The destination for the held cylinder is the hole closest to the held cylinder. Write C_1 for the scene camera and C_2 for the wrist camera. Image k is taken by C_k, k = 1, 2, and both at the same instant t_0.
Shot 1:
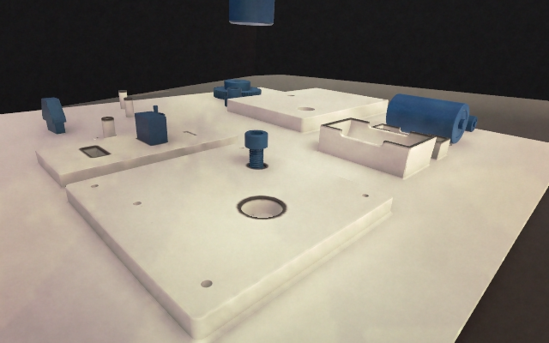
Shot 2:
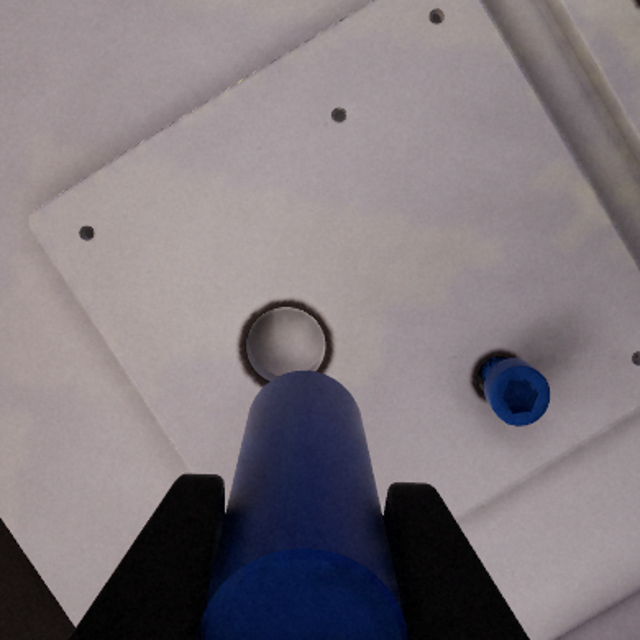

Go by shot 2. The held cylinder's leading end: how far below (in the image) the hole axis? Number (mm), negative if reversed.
-4.8
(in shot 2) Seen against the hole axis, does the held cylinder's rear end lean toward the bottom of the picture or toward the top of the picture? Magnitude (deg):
1.2° down
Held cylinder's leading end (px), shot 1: [251, 24]
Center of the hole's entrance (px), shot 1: [262, 206]
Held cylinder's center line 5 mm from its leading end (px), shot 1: [251, 9]
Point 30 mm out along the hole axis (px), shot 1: [263, 140]
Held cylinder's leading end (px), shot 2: [304, 426]
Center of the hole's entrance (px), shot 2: [285, 346]
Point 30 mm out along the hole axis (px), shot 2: [281, 381]
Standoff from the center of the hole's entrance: 72.0 mm
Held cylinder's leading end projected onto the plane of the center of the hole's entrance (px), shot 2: [305, 325]
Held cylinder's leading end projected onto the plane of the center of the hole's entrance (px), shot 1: [249, 202]
